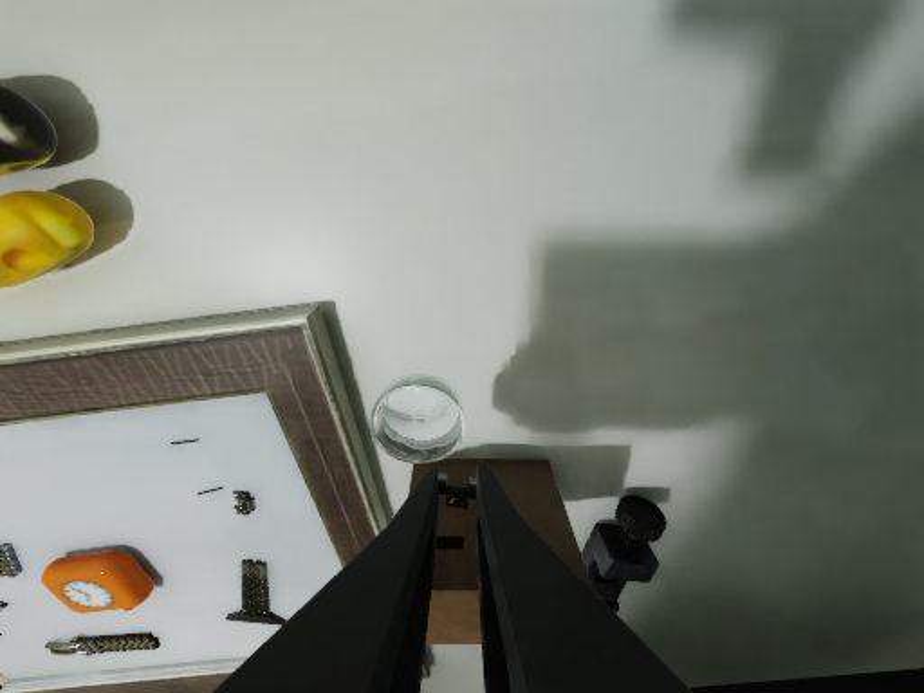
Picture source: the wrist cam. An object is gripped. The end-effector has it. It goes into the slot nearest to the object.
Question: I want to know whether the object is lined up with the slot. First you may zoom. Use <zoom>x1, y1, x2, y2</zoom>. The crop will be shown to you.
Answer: <zoom>350, 400, 540, 590</zoom>
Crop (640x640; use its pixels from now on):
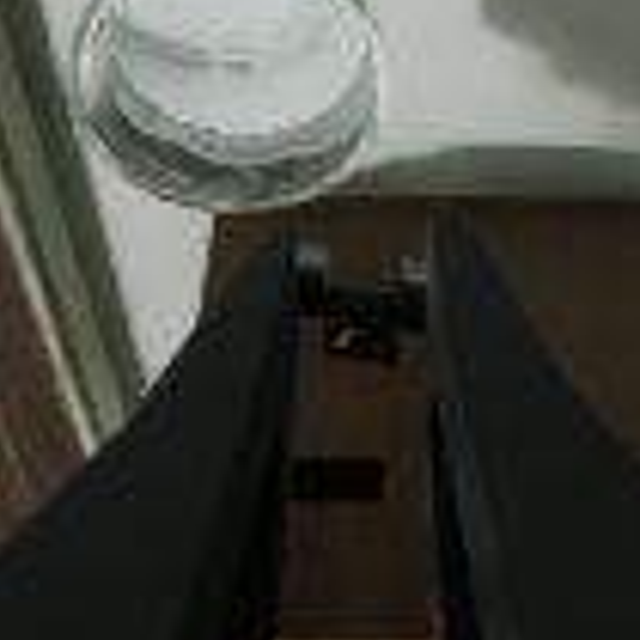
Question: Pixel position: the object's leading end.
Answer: (361, 356)
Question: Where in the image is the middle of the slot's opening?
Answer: (312, 479)
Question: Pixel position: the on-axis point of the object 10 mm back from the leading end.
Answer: (362, 278)
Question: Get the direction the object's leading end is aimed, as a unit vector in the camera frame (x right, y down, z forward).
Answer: [-0.01, 0.92, 0.40]
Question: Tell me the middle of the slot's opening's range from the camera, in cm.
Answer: 13.8 cm
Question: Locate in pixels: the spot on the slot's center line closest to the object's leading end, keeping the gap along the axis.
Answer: (311, 342)
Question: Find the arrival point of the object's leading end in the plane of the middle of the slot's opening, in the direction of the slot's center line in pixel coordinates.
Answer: (359, 494)
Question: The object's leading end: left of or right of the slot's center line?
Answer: Right
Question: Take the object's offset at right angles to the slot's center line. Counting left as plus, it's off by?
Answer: -4.8 mm
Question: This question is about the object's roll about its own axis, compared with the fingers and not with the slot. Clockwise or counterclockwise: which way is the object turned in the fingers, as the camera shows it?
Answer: clockwise
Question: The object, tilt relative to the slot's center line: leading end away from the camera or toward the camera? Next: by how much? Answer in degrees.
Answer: 0°
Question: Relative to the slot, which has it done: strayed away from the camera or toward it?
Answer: toward
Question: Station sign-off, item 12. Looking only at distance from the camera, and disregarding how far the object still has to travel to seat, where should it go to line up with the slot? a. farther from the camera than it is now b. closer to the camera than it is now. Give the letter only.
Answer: a
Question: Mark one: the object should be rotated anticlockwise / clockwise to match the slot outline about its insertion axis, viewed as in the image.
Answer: anticlockwise
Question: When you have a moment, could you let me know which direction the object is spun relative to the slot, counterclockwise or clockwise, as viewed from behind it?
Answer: Clockwise
